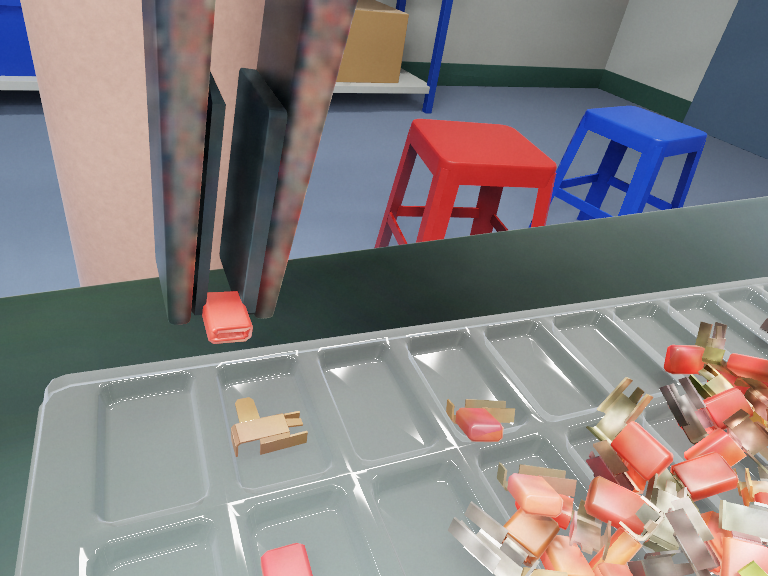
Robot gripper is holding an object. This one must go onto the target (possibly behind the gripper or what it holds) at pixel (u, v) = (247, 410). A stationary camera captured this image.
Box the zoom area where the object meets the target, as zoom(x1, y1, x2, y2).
zoom(160, 280, 350, 470)
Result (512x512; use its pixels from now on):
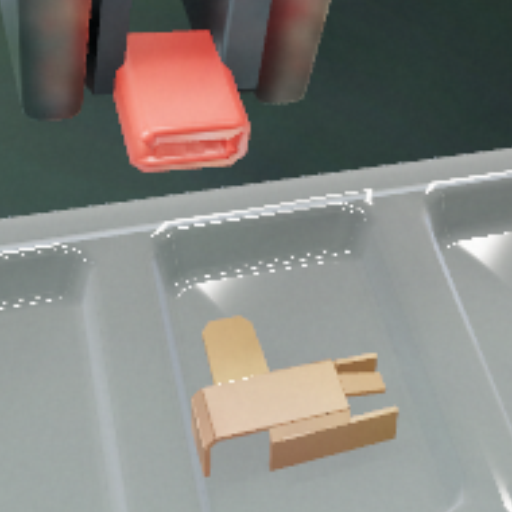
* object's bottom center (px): (173, 120)
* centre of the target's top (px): (234, 351)
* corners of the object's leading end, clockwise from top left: (104, 76), (212, 70), (245, 166), (130, 176)
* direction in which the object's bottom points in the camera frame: [-0.25, 0.80, 0.54]
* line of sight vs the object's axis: 50 deg
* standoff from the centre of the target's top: 26.1 mm
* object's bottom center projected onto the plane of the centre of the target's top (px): (180, 363)
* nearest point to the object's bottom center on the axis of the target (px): (235, 110)

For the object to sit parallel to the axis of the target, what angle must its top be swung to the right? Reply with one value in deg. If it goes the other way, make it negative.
-6

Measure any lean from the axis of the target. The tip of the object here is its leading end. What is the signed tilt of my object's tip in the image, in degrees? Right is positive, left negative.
-6°

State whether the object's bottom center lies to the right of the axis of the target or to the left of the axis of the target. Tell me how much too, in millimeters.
left, 4.4 mm

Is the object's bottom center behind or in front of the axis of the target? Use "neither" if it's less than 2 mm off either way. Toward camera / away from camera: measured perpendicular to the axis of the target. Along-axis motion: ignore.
neither
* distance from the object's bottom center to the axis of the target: 4.5 mm
